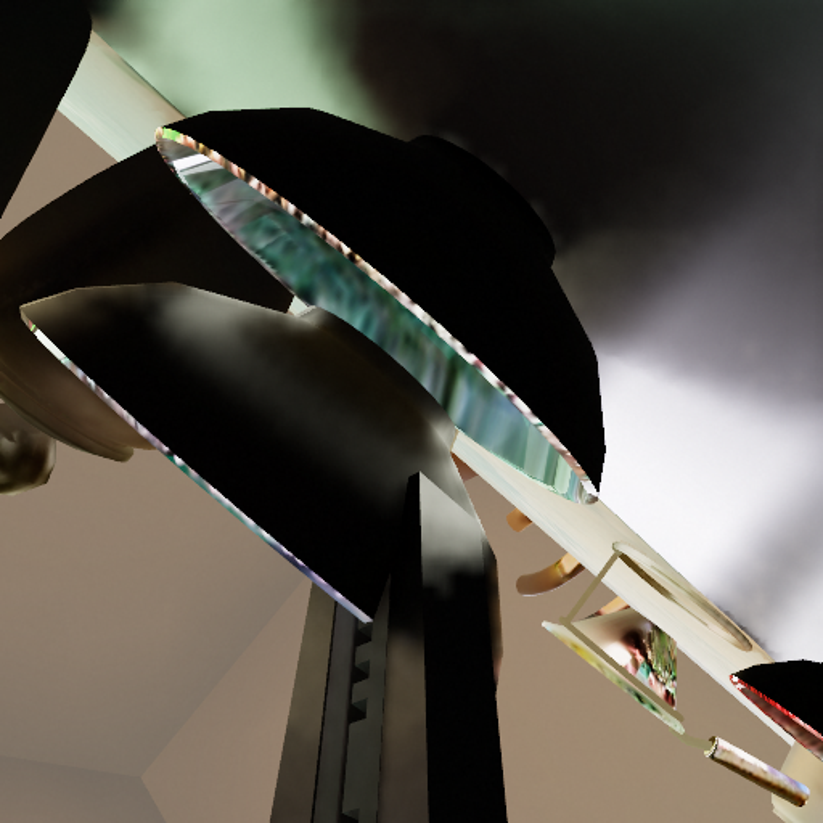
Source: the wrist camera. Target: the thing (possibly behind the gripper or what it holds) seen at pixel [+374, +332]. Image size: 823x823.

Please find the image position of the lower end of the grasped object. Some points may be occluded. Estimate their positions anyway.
x=381, y=372

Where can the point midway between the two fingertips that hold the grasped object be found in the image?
x=400, y=528

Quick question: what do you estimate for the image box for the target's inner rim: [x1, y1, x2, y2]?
[164, 142, 583, 497]

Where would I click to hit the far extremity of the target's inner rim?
x=363, y=351

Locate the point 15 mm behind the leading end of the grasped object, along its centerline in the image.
x=316, y=447

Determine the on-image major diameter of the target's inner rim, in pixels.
544 px

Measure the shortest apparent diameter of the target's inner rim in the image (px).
63 px

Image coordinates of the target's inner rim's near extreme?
x=395, y=296

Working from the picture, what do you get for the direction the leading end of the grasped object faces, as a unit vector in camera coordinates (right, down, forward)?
[0.64, -0.75, 0.16]

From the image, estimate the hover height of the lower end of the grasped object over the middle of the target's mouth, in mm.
4.3 mm

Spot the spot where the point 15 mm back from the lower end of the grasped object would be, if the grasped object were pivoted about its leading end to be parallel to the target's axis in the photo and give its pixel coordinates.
x=317, y=448

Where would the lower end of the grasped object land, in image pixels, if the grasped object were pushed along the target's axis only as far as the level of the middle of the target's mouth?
x=400, y=350

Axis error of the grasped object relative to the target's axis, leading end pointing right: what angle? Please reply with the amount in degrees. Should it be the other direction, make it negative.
1

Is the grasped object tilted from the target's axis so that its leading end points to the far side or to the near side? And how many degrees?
far side, 5°

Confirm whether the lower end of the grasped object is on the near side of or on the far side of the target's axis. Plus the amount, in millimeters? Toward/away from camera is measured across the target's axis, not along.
Can't tell exactly from this view: probably between 8.0 mm to the near side and 2.0 mm to the far side. I'd look again from closer, or from another side.

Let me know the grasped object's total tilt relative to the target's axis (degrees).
5°
